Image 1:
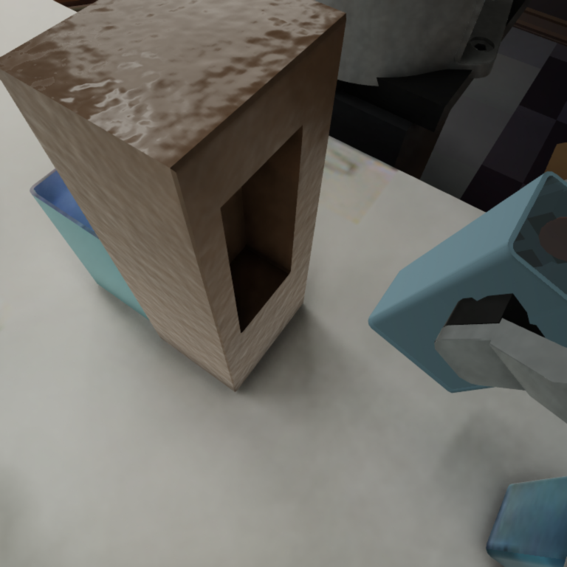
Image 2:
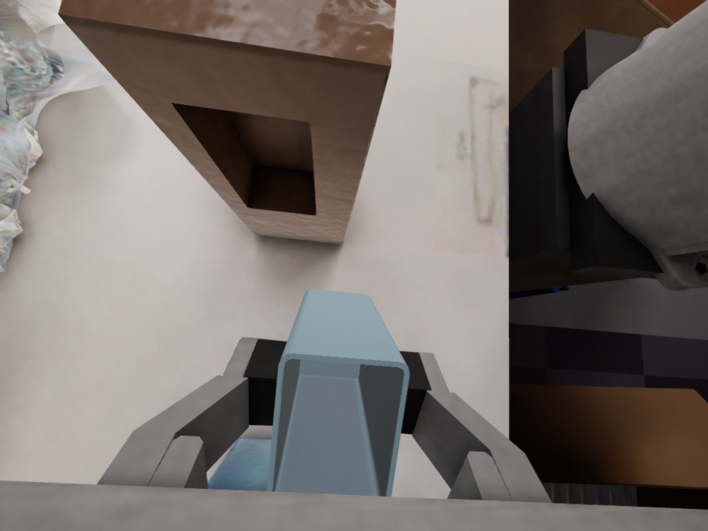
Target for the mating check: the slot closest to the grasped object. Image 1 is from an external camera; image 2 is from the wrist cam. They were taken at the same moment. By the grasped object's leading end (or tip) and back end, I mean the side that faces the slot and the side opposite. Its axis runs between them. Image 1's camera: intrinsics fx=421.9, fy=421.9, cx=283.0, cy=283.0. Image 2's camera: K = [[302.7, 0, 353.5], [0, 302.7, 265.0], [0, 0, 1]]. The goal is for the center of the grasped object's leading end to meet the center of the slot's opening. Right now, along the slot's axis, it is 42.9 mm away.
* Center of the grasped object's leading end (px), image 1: (437, 260)
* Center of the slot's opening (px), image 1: (266, 249)
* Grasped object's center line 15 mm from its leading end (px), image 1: (476, 291)
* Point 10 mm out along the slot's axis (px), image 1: (294, 266)
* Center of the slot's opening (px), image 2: (269, 178)
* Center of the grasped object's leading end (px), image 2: (341, 313)
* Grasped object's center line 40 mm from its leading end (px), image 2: (328, 422)
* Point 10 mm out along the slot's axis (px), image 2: (265, 206)
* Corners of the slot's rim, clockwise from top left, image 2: (170, 102), (310, 122), (317, 215), (247, 207)
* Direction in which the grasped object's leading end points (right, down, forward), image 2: [0.12, -0.98, -0.13]
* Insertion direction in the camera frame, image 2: [0.09, -0.98, 0.16]
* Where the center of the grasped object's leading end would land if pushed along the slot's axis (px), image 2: (352, 193)
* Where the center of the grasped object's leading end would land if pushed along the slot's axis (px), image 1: (318, 195)
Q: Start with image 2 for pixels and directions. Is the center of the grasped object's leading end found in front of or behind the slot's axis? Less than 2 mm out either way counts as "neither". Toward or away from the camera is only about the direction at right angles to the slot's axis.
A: neither
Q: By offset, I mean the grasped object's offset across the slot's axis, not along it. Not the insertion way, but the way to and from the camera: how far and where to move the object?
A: 1.1 mm closer to the camera
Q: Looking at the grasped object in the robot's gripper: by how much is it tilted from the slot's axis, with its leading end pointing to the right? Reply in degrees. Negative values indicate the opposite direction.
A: -1
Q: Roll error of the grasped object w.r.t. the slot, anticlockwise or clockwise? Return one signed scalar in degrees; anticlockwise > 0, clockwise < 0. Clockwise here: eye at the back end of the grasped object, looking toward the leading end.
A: -1
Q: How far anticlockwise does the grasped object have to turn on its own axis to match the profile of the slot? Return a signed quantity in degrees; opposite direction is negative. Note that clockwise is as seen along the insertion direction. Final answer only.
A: 1
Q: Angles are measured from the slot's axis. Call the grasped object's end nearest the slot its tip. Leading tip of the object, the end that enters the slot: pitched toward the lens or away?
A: Toward the lens
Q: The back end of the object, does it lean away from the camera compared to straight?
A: Yes
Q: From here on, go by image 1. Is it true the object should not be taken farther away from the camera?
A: Yes
